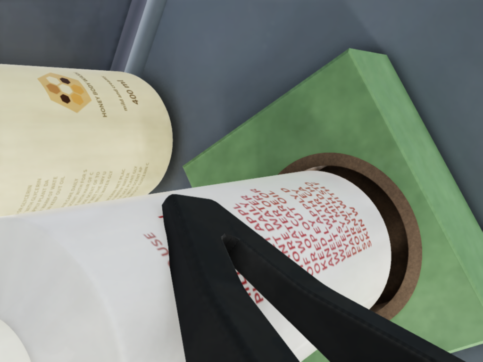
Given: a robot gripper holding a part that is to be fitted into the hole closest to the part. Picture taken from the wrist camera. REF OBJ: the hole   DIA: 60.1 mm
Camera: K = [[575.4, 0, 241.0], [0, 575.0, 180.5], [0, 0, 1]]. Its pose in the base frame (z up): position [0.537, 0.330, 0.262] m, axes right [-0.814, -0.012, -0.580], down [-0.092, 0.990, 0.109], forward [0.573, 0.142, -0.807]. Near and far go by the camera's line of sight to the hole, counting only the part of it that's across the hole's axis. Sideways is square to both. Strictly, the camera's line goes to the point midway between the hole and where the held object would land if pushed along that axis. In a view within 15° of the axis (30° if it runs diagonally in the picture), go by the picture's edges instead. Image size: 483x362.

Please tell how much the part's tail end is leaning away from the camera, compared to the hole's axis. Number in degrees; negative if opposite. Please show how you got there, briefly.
Leading end at [316, 247]
50 mm back along its center line: [246, 276]
If it were straight, that would be at [240, 280]
The difference has a component of 7.2 px nearer to the camera
At about 2.53 px/mm, that's 7.2 / 2.53 = 2.8 mm
Its tail end leans asin(2.8 / 50) = 3° that way, so its leading end points further from the camera
Answer: -3
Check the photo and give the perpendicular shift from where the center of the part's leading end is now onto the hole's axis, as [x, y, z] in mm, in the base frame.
[-3.3, -1.0, 0.0]
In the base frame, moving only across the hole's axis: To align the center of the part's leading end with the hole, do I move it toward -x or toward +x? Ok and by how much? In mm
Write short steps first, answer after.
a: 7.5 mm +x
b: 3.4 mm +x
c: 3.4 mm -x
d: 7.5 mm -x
Move toward the bottom of the picture ≈ 0.8 mm, along [-0.49, 0.87, 0.00]
Move further from the camera ≈ -3.4 mm, along [0.87, 0.49, 0.00]
x: 0.8 × -0.49 + -3.4 × 0.87 = -3.4 mm
Answer: c
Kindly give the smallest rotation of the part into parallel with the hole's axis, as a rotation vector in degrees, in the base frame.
[-2, 3, 0]
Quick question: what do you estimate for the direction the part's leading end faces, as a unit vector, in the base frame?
[0.05, 0.03, -1.00]
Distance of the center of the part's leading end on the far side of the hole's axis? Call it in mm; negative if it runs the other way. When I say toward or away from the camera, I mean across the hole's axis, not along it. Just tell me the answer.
3.4
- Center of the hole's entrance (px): [331, 243]
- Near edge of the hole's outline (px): [399, 214]
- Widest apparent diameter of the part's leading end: 156 px
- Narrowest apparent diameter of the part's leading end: 137 px
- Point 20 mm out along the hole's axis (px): [306, 254]
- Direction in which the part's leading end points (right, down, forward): [0.54, -0.08, 0.84]
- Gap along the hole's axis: 5.7 mm
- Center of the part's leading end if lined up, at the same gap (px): [324, 246]
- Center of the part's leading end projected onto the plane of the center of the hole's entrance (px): [323, 244]
